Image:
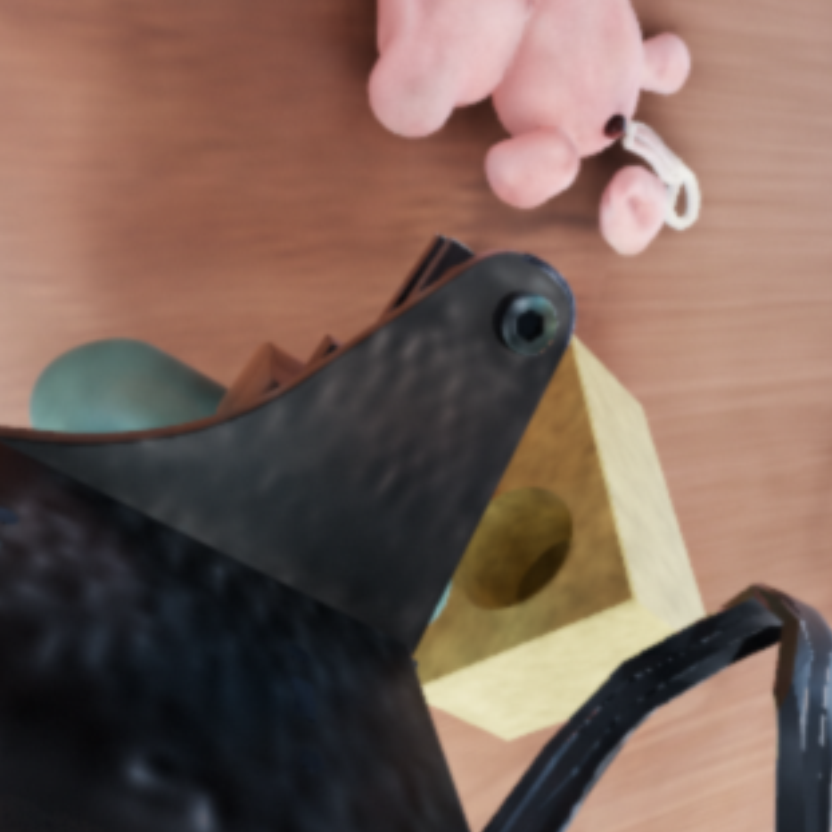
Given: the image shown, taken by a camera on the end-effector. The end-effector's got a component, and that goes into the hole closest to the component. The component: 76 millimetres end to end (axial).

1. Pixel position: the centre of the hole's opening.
(508, 546)
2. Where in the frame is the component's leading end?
(438, 604)
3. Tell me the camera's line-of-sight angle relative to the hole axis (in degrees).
44
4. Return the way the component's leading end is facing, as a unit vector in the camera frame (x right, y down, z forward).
[0.79, 0.56, 0.26]
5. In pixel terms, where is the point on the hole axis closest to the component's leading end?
(481, 526)
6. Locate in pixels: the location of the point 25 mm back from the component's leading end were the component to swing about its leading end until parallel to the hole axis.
(341, 547)
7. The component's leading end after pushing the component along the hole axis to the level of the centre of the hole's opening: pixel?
(468, 622)
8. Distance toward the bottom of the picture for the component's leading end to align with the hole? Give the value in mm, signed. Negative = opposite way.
-15.7
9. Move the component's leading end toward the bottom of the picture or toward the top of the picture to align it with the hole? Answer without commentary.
Up
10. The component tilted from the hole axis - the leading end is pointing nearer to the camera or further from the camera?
Nearer
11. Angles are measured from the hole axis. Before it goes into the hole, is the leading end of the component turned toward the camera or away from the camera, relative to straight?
toward
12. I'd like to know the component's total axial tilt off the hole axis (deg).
21
